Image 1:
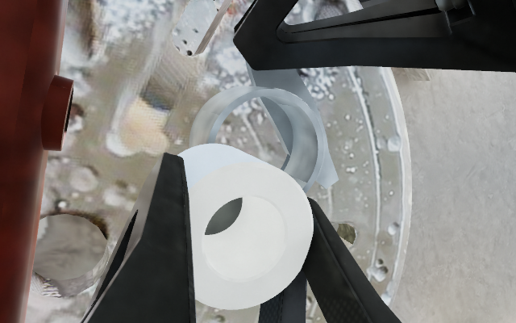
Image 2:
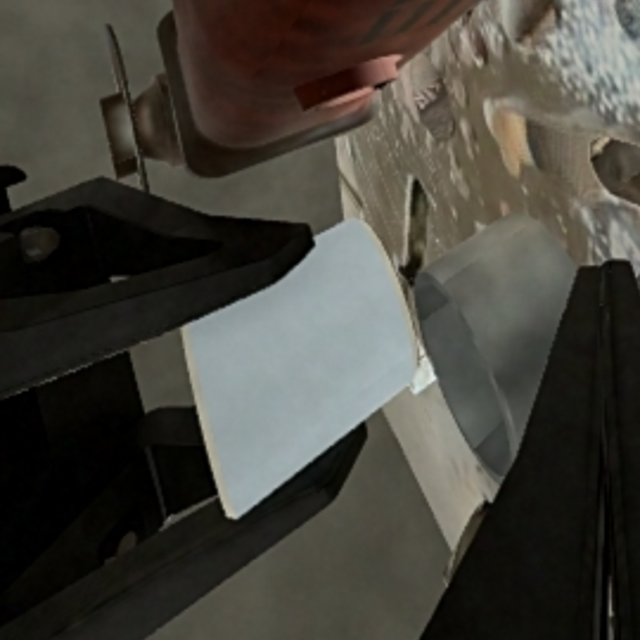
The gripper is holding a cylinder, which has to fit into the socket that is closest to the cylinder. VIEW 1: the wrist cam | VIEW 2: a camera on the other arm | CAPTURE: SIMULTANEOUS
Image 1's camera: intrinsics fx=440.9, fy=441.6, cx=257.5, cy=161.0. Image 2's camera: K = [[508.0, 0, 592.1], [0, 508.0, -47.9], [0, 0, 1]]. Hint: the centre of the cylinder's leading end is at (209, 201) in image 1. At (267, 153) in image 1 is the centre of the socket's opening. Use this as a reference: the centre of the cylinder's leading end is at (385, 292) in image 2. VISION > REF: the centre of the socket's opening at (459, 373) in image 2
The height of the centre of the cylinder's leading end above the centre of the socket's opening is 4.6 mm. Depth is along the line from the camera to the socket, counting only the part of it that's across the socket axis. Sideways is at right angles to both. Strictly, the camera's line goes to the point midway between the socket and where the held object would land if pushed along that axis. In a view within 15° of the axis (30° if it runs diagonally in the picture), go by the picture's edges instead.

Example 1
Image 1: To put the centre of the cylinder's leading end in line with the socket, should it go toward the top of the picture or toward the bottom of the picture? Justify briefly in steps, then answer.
Leading end at (209, 201), socket at (267, 153)
Gap along the axis ≈ 4.6 mm
Pushed straight in, it lands at (205, 197)
Its miss has a component of 39.6 px toward the bottom of the picture
Scale that way ≈ 3.21 px/mm
Offset = 39.6 / 3.21 = 12.3 mm
Answer: up
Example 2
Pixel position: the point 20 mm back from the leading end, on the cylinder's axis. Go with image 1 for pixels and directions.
(230, 222)
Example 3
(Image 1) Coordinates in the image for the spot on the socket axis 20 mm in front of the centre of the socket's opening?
(295, 165)
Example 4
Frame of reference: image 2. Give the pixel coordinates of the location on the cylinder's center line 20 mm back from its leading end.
(281, 358)
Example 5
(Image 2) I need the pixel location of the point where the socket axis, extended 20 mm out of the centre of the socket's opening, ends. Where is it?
(351, 461)
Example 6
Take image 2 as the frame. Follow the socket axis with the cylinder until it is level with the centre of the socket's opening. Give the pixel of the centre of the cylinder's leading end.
(405, 279)
